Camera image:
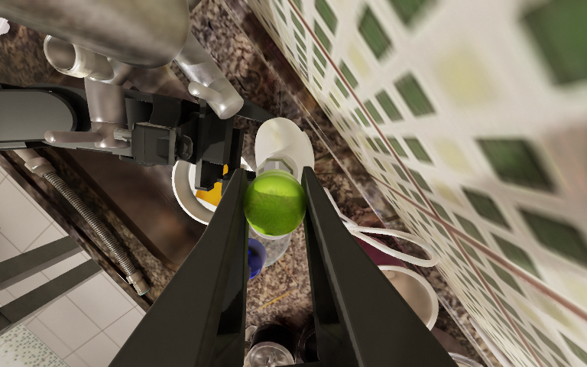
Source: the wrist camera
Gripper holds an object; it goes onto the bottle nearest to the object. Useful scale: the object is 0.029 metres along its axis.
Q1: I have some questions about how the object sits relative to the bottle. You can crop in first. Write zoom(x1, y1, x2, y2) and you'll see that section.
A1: zoom(190, 130, 300, 240)
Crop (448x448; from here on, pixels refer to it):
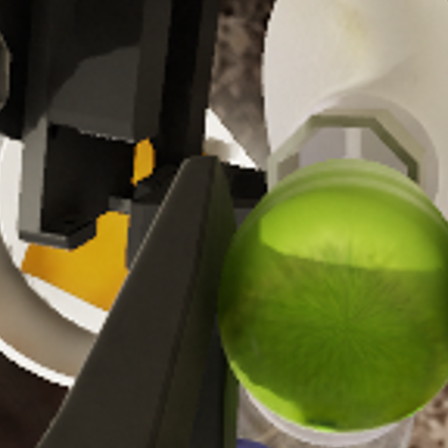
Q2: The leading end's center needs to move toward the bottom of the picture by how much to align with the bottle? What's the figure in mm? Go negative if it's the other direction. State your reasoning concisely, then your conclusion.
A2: Leading end at [347, 262], bottle at [342, 192]
Gap along the axis ≈ 4.8 mm
Pushed straight on, it lands at [353, 252]
Its miss has a component of 60.0 px toward the bottom of the picture
Scale that way ≈ 7.49 px/mm
Offset = 60.0 / 7.49 = 8.0 mm
So: -8.0
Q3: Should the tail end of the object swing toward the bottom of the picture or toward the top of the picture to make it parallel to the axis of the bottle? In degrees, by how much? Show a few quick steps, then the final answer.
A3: Leading end at [347, 262]
20 mm back along its center line: [346, 303]
If it were straight, that would be at [311, 316]
The difference has a component of 13.0 px toward the top of the picture
At about 9.38 px/mm, that's 13.0 / 9.38 = 1.4 mm
Its tail end leans asin(1.4 / 20) = 4° that way, so its leading end points toward the bottom of the picture
So: Down, 4 degrees
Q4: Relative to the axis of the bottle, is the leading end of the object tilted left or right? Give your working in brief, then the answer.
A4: Leading end at [347, 262]
20 mm back along its center line: [346, 303]
If it were straight, that would be at [311, 316]
The difference has a component of 35.3 px right
At about 9.73 px/mm, that's 35.3 / 9.73 = 3.6 mm
Its tail end leans asin(3.6 / 20) = 10° that way, so its leading end points left
So: Left
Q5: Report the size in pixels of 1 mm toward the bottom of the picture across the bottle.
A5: 7.6
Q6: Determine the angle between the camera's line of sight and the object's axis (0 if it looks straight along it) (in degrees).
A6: 12 degrees
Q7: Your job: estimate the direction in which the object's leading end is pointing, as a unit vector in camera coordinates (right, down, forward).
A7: [-0.09, -0.15, 0.98]
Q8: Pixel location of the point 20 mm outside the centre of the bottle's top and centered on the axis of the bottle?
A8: [306, 228]
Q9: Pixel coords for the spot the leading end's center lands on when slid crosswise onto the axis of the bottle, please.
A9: [334, 200]
